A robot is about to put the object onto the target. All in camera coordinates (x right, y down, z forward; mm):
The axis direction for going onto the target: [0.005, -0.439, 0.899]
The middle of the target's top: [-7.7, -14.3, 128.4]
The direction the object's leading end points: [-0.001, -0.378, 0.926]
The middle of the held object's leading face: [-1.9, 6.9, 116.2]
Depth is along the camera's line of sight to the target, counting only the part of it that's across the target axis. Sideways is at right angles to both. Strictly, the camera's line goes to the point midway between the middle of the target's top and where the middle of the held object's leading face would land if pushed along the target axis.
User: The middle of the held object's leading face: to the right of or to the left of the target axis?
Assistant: right

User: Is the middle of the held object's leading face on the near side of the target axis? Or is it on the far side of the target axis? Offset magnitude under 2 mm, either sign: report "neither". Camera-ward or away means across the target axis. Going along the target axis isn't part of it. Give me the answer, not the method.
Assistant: far side

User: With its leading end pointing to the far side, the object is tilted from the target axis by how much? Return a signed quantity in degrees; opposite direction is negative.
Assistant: 4
